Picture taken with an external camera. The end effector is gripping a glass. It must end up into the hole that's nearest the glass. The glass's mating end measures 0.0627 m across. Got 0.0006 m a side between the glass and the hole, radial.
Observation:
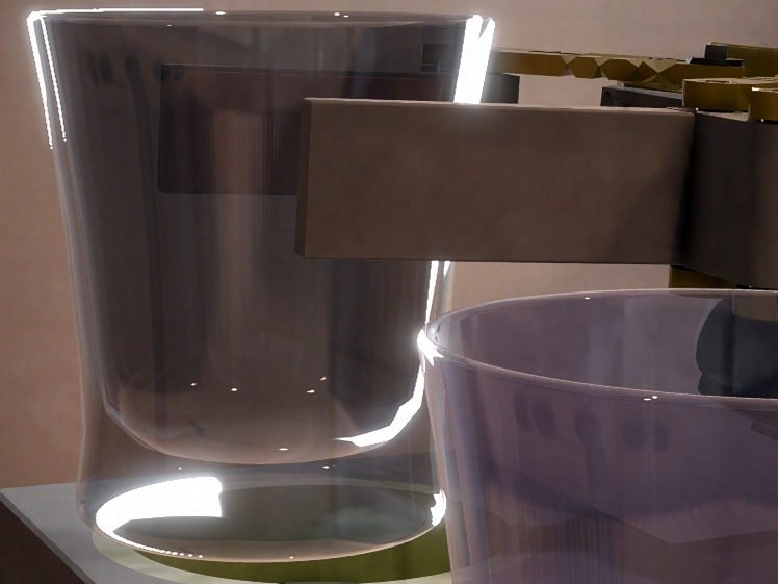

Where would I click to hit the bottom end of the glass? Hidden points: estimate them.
(262, 514)

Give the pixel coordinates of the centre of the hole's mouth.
(319, 530)

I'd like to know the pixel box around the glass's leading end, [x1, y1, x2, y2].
[79, 471, 445, 566]

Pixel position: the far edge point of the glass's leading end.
(265, 471)

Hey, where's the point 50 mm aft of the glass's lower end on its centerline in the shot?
(263, 220)

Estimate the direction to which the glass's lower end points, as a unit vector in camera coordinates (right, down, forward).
[-0.01, 0.99, 0.15]

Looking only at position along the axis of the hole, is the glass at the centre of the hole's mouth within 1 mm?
yes

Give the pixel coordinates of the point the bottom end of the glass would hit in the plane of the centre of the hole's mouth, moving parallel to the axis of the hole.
(262, 518)

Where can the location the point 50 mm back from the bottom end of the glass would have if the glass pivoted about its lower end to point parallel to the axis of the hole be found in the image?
(263, 220)

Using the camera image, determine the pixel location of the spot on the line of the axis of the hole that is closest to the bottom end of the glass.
(319, 526)

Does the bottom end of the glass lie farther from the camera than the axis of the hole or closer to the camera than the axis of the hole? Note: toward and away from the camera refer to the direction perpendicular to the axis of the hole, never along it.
farther

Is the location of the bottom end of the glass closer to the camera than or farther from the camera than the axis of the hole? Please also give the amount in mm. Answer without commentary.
farther, 7.7 mm

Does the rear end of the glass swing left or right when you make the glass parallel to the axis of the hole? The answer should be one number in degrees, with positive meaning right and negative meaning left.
0

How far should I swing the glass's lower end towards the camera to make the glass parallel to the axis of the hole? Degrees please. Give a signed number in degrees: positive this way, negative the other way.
0
